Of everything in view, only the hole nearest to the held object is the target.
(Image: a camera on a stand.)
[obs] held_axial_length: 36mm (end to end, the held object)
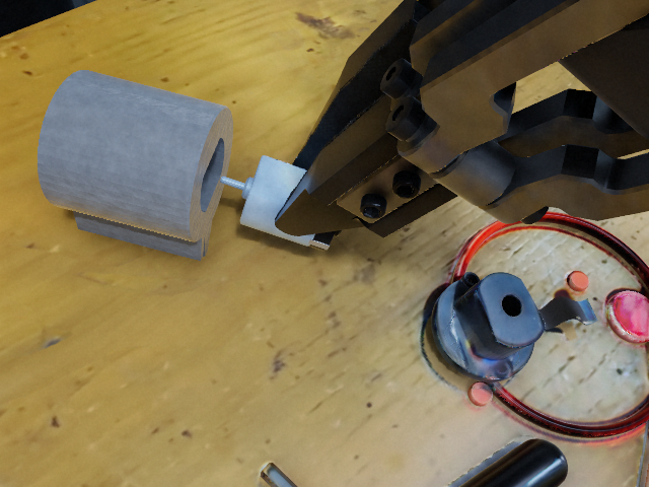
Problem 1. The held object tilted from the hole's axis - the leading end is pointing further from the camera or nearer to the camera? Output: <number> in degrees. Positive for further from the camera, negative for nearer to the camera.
-7
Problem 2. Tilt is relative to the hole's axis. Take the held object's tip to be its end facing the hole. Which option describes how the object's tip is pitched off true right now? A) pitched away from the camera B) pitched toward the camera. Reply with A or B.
B
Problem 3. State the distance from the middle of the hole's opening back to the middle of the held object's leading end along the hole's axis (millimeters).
2.4 mm
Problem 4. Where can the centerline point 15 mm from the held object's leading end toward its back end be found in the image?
(273, 196)
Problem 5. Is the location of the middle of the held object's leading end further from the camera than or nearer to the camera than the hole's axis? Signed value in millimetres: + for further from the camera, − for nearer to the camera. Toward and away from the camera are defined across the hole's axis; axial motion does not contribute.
+0.1
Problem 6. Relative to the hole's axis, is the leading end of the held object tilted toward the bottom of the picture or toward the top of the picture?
Up
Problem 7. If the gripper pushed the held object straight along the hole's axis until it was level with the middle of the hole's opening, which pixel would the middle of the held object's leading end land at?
(212, 176)
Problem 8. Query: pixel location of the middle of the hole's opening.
(212, 175)
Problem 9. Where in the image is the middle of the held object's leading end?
(221, 179)
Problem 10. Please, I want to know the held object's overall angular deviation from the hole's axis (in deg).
8°
